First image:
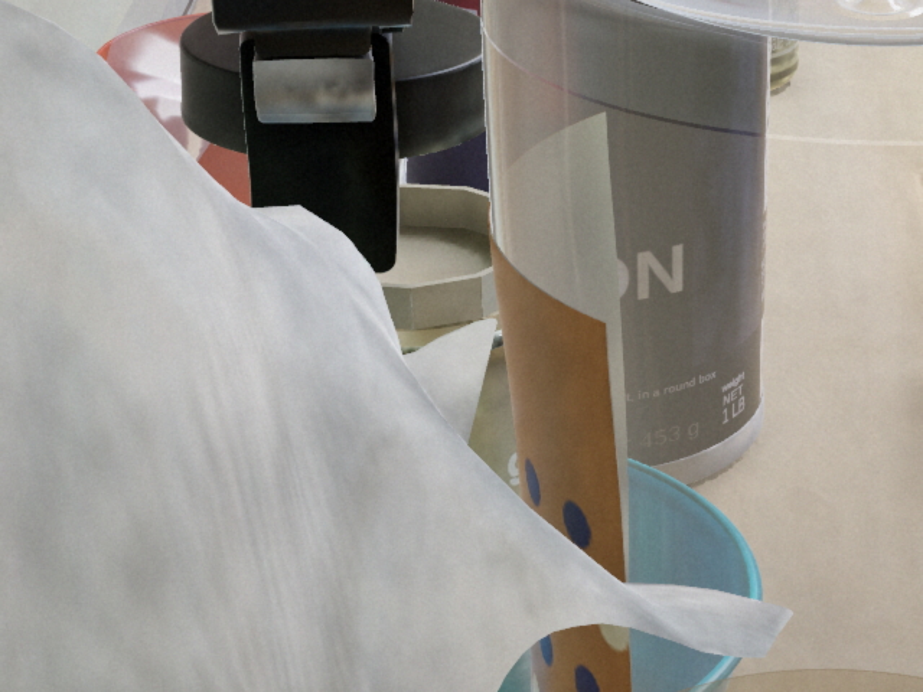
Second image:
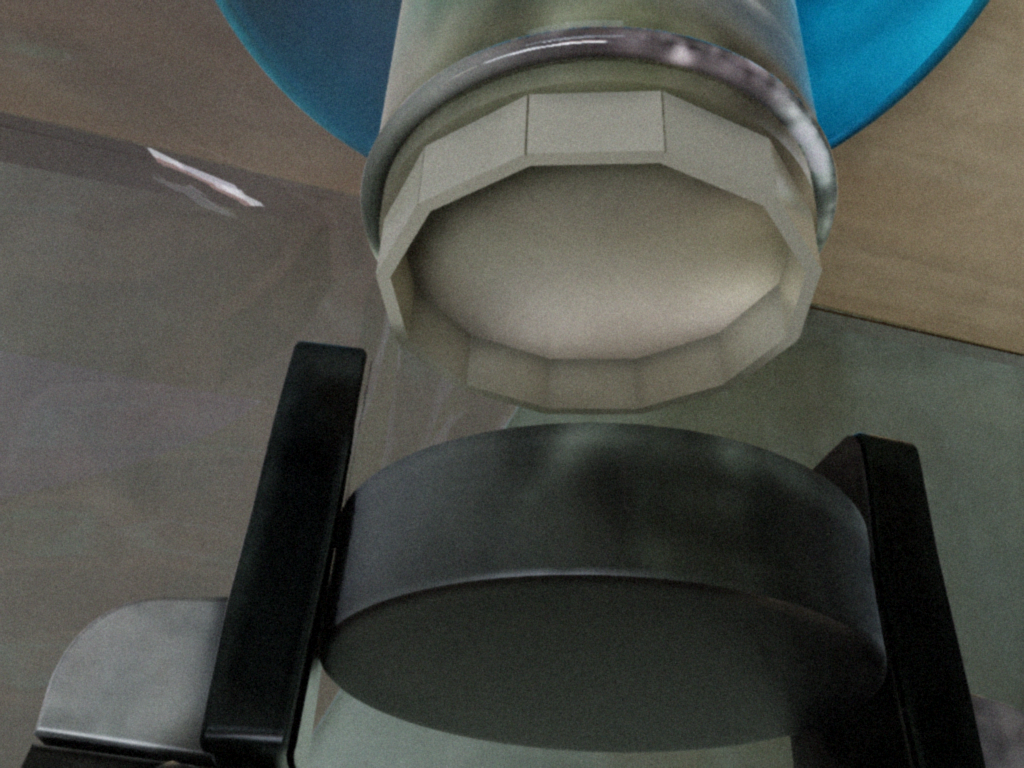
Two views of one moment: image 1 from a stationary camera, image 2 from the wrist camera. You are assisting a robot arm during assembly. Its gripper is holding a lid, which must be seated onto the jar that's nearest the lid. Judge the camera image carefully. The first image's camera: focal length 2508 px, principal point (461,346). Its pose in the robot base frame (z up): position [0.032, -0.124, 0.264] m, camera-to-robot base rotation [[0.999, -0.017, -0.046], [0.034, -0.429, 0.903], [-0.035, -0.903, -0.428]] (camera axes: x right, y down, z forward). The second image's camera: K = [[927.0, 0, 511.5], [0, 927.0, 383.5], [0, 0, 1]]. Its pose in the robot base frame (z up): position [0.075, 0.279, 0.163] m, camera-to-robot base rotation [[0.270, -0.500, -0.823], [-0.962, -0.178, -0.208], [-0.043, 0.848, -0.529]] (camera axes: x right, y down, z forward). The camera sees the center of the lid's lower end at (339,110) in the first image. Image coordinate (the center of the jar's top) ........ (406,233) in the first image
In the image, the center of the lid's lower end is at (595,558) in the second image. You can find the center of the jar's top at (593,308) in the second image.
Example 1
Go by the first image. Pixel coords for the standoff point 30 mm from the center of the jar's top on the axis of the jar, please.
(397,58)

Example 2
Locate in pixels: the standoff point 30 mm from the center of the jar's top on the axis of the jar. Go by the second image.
(595,595)

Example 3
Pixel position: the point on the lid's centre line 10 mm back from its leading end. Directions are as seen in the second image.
(595,660)

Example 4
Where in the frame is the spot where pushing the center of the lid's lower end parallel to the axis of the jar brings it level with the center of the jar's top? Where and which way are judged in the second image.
(594,362)

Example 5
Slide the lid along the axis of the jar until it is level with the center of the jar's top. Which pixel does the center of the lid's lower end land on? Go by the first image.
(347,242)

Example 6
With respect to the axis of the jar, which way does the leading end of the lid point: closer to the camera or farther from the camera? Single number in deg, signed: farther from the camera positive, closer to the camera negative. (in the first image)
-1

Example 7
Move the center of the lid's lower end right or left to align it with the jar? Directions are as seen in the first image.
Right

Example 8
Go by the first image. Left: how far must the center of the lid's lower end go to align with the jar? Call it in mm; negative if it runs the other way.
-10

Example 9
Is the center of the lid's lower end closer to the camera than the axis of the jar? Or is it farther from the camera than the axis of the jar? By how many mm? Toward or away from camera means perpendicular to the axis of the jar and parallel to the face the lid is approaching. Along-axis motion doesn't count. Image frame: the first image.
Closer, 3 mm

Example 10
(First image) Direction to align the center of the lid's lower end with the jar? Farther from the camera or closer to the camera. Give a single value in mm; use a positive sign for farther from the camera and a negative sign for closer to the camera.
3

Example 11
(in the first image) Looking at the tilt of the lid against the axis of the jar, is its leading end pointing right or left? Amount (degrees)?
Left, 3°
